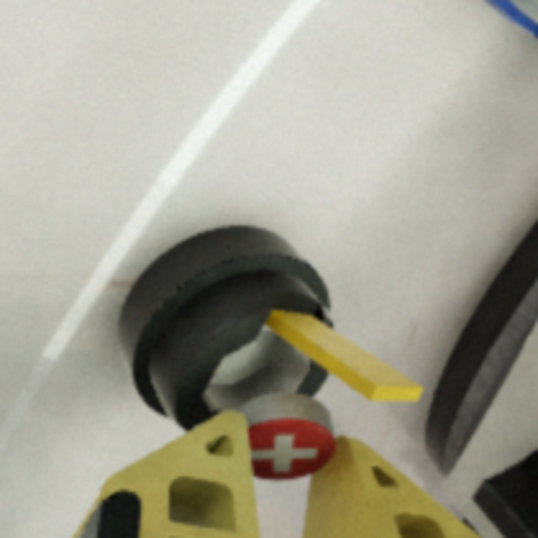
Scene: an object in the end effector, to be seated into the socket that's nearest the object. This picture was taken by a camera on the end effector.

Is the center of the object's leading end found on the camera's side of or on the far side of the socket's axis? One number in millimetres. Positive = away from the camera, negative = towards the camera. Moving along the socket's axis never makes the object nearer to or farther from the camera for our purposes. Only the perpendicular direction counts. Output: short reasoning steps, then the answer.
Leading end at (280, 423), socket at (256, 387)
Gap along the axis ≈ 11.4 mm
Pushed straight in, it lands at (256, 388)
Its miss has a component of 1.1 px away from the camera
Scale that way ≈ 2.6 px/mm
Offset = 1.1 / 2.6 = 0.4 mm
So: 0.4
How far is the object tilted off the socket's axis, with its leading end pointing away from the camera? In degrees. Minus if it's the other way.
8
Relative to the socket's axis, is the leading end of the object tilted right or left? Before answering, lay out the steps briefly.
Leading end at (280, 423)
10 mm back along its center line: (283, 462)
If it were straight, that would be at (303, 457)
The difference has a component of 18.8 px left
At about 4.85 px/mm, that's 18.8 / 4.85 = 3.9 mm
Its rear end leans asin(3.9 / 10) = 23° that way, so its leading end points right
So: right
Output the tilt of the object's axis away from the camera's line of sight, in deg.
54°
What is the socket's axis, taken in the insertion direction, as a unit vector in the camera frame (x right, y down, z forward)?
[-0.49, -0.57, 0.67]
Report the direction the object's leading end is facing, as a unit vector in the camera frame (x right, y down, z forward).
[-0.09, -0.64, 0.76]
